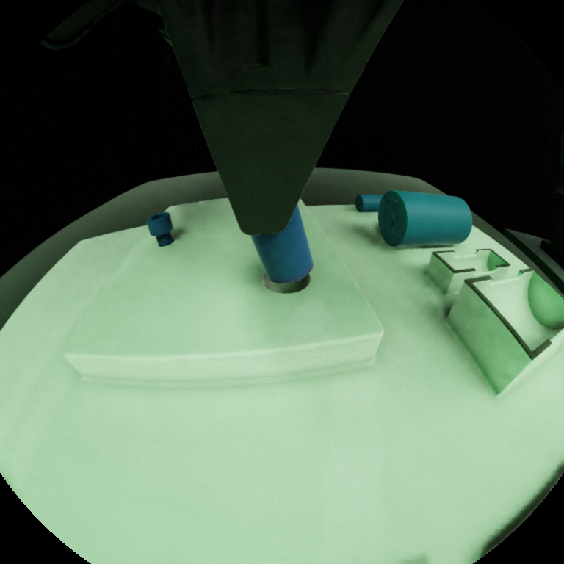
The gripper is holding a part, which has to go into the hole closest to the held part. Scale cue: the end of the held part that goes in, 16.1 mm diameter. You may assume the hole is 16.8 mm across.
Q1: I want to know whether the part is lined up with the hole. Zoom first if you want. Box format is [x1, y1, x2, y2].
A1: [240, 200, 360, 320]
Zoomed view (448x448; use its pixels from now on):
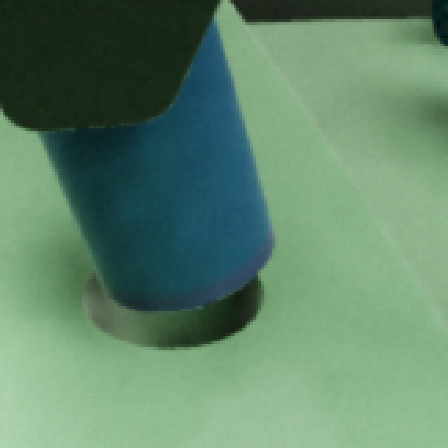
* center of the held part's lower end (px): (187, 257)
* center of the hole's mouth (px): (173, 291)
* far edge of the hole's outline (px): (172, 243)
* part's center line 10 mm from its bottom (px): (156, 163)
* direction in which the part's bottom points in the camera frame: [0.28, 0.75, 0.60]
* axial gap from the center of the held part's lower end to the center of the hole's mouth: 5.2 mm
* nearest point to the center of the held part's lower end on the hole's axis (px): (171, 245)
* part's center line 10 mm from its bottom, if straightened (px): (185, 157)
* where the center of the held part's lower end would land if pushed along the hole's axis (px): (188, 304)
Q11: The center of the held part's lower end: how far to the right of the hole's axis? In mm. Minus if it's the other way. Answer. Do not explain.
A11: 1.4
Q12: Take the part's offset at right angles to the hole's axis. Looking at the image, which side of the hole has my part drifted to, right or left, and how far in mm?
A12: Right, 1.4 mm
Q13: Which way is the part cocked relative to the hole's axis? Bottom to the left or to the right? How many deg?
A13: right, 14 degrees
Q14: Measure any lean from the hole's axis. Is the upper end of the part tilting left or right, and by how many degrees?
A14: Left, 14 degrees
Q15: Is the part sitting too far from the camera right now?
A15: No
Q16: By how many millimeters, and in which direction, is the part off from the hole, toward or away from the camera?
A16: 2.1 mm toward the camera
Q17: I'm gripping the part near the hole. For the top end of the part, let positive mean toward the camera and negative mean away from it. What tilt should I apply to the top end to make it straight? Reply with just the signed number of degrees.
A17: -2
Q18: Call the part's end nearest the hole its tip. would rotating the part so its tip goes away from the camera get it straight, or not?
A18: no
